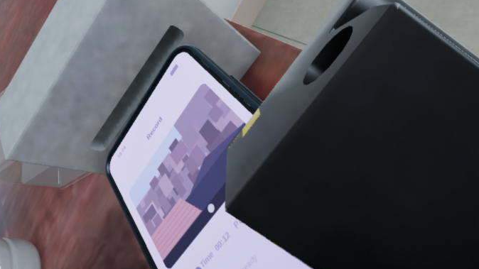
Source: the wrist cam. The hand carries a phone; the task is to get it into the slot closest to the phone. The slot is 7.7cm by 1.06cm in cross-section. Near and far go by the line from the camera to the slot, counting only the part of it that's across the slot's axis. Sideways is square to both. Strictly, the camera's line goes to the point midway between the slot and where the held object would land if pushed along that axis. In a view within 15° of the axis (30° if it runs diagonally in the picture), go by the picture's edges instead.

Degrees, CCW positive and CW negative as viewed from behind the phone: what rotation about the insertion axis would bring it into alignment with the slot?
-4.7°
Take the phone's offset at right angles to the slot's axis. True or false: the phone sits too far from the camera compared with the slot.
False
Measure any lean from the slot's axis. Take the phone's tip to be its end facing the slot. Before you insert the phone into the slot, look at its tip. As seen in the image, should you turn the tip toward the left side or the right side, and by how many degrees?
The left side, 1.9 degrees
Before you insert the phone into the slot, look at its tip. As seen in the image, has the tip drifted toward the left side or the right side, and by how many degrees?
The right side, 1.9 degrees
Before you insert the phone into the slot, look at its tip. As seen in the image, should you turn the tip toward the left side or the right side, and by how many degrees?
The left side, 1.9 degrees
